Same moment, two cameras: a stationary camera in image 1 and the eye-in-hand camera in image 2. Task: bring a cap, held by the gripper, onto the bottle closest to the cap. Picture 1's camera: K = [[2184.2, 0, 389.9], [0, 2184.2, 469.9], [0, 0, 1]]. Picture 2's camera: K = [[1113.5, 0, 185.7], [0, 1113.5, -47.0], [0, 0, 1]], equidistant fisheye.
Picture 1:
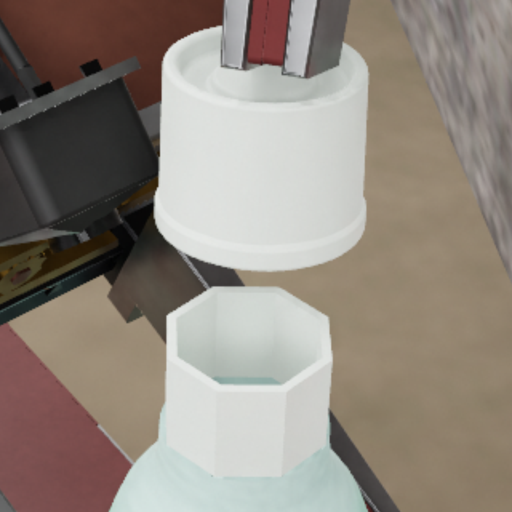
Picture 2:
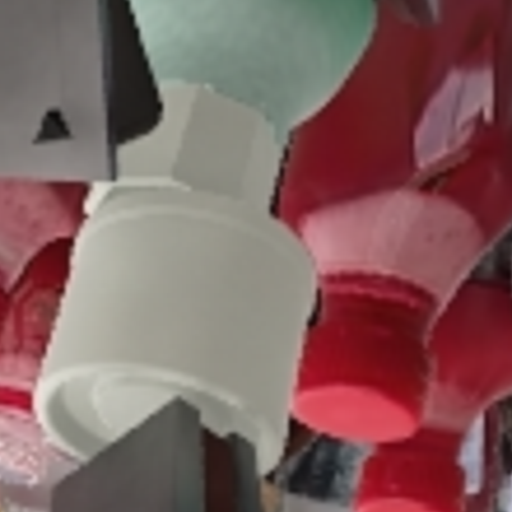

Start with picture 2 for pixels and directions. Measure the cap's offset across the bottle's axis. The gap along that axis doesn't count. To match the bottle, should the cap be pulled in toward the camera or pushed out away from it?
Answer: Pushed out
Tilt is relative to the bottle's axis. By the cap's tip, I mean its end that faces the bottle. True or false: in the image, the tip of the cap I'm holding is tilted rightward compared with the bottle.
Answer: False
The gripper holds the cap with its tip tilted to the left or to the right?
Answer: The tip is tilted to the left.
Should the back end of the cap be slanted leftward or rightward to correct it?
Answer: It should be slanted leftward.
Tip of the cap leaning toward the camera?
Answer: No
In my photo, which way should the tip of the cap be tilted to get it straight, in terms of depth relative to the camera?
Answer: Toward the camera
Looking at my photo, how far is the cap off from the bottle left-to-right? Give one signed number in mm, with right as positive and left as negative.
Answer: +5 mm
